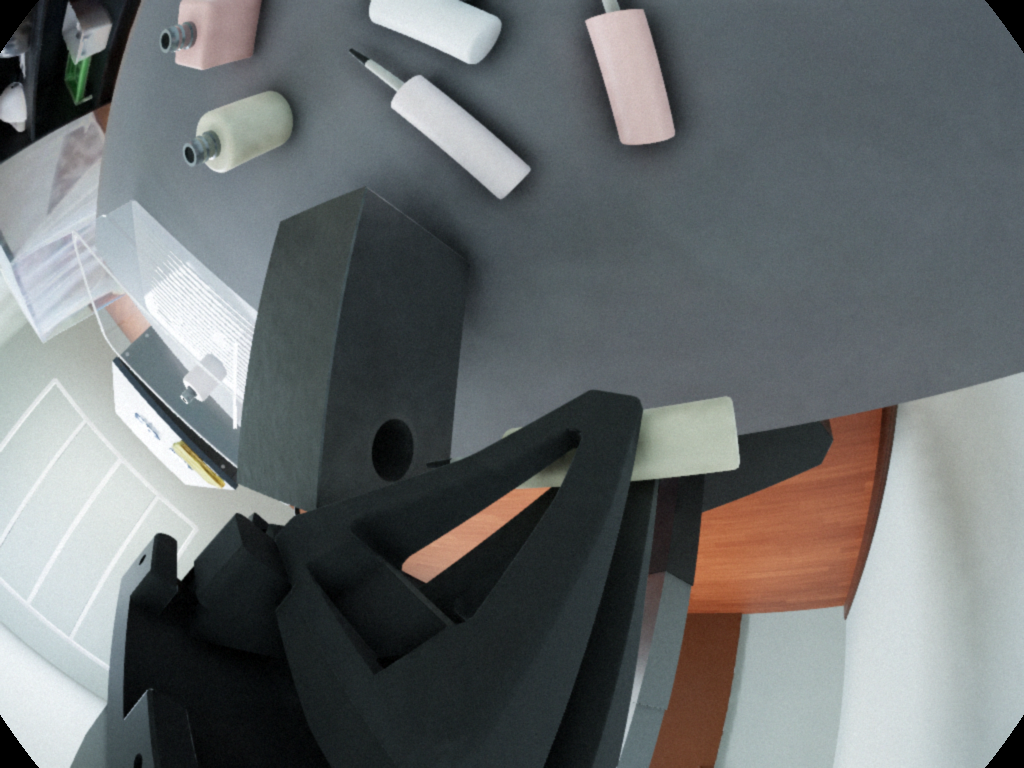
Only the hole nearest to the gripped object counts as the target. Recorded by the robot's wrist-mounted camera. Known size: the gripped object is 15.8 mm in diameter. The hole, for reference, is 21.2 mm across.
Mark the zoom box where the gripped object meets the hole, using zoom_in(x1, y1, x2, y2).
zoom_in(280, 320, 600, 640)
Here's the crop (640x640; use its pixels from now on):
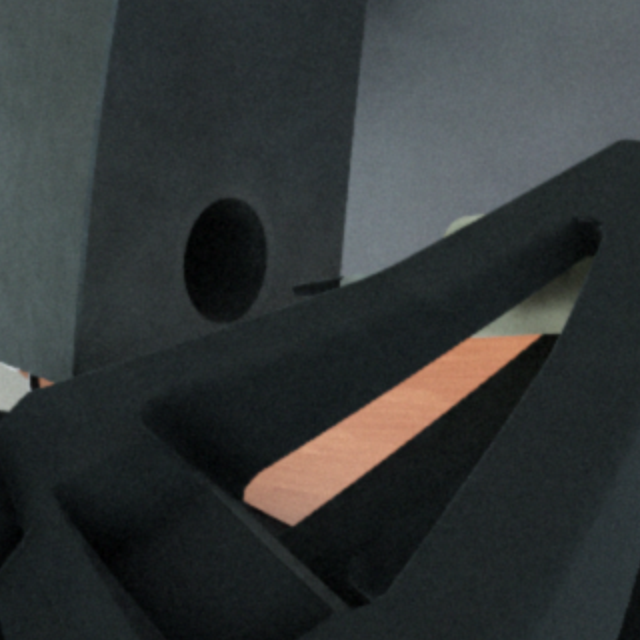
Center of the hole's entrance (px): x=227, y=260
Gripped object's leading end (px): x=295, y=290
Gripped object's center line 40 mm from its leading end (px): x=533, y=271
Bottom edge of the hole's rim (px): x=219, y=323
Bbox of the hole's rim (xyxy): [183, 197, 267, 323]
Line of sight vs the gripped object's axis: 47 deg
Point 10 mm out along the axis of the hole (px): x=274, y=267
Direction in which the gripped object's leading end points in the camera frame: [-0.85, 0.17, 0.50]
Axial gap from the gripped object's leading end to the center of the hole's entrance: 17.5 mm
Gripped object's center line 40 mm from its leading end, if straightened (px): x=547, y=323
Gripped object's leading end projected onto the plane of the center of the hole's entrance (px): x=210, y=277
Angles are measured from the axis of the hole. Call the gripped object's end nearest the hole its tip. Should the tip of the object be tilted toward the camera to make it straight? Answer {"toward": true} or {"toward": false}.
{"toward": true}
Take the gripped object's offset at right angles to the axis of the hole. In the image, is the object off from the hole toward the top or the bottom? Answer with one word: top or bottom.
bottom
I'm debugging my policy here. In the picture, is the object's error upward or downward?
Downward
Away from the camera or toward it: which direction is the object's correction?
Away from the camera.
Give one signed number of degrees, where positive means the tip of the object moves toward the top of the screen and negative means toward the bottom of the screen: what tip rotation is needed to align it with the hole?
9
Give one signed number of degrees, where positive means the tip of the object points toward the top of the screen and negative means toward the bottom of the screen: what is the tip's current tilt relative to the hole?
-9
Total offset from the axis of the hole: 4.8 mm
